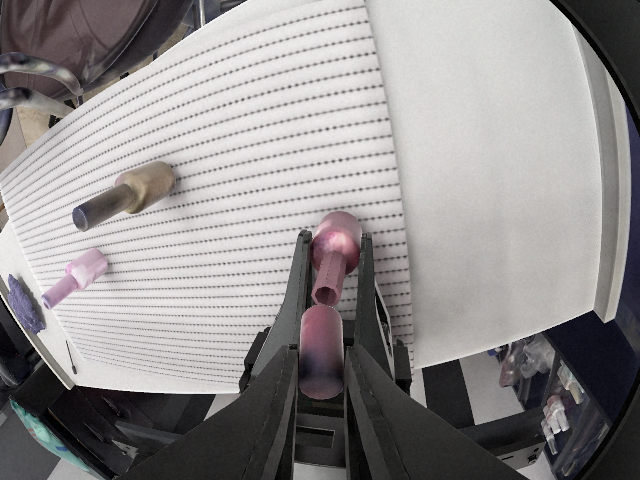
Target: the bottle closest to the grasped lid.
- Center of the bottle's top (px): (326, 296)
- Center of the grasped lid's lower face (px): (321, 320)
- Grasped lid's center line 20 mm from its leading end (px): (321, 356)
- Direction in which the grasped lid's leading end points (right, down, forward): [0.01, -0.39, 0.92]
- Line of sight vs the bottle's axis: 36°
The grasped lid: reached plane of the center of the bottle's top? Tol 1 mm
No
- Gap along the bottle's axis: 10.2 mm
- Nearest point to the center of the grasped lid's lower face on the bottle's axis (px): (322, 311)
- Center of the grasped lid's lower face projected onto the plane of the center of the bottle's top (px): (324, 305)
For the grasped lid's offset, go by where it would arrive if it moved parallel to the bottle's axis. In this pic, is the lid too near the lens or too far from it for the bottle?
Too far
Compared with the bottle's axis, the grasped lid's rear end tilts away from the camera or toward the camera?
Toward
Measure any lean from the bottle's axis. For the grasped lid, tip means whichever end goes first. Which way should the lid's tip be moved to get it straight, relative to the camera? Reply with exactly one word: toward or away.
toward
